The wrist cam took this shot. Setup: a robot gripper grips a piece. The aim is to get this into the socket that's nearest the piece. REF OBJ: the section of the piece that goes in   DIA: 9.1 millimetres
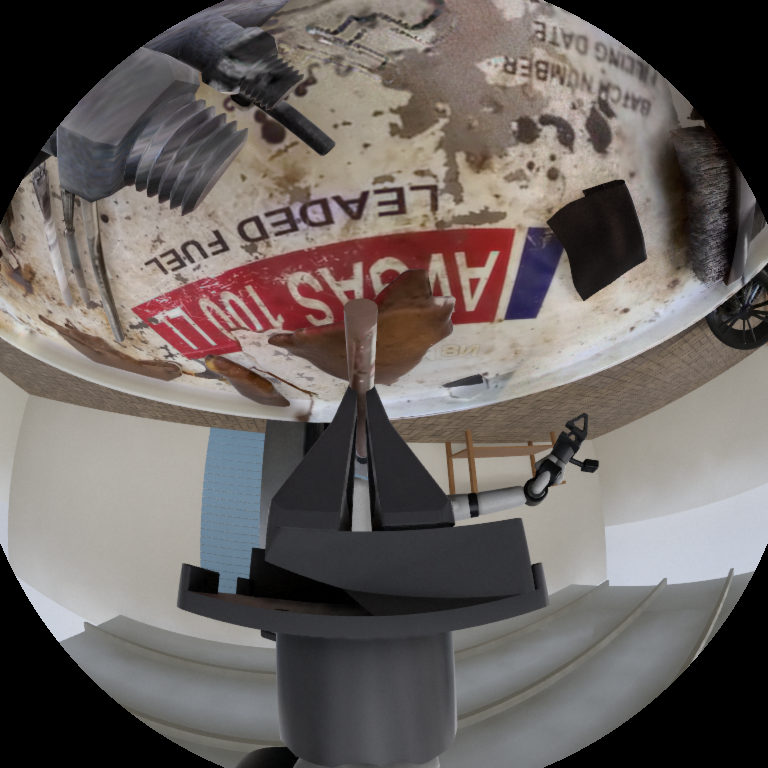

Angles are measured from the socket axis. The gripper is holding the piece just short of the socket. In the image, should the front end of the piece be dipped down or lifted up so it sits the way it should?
up
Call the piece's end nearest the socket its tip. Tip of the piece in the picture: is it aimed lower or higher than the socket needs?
lower
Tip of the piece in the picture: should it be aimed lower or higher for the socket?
higher
